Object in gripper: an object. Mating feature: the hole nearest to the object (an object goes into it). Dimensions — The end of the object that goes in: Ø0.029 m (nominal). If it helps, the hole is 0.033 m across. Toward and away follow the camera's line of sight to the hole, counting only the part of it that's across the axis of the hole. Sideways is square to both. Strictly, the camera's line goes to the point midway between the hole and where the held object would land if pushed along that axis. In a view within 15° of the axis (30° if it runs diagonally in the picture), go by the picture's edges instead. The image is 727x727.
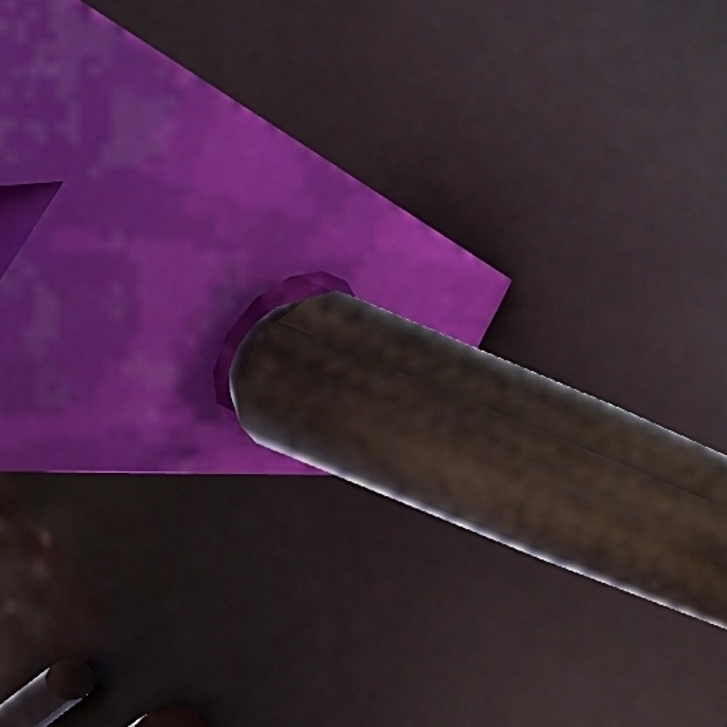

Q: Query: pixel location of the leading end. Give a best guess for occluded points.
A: [278, 354]
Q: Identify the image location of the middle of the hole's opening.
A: [293, 349]
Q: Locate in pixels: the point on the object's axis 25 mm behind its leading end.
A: [407, 408]
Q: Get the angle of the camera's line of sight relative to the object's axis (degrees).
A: 57
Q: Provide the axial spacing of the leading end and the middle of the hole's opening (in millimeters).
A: 8.7
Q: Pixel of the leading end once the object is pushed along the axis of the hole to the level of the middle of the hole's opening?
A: [237, 335]
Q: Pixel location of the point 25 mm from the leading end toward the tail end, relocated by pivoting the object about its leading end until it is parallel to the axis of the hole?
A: [398, 410]
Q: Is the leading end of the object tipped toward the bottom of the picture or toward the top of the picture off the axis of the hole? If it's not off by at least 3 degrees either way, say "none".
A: none
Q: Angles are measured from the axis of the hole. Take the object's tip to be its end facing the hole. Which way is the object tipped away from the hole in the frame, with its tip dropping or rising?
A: dropping
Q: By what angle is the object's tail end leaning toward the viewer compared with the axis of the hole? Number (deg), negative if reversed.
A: -5
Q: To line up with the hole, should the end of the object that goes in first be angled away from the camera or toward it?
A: away
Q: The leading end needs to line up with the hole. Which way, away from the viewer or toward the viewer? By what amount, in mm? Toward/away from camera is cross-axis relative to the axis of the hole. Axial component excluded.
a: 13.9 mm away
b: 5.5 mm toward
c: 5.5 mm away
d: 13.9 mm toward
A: a
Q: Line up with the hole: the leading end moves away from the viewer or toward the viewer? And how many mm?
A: 13.9 mm away
